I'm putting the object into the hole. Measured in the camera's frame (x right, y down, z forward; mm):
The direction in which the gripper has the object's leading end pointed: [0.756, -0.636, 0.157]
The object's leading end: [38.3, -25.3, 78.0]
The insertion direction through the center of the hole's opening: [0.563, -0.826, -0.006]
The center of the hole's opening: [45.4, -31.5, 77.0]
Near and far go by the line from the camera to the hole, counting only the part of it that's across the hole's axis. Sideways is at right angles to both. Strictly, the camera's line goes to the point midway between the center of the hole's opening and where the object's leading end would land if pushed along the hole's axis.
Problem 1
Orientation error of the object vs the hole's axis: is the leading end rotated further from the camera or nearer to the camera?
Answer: further
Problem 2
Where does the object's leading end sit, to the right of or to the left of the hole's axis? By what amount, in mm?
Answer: 2.5 mm left
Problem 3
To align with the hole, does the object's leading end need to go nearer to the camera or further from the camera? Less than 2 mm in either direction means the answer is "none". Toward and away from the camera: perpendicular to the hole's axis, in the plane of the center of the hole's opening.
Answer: none
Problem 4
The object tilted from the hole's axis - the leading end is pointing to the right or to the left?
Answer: right
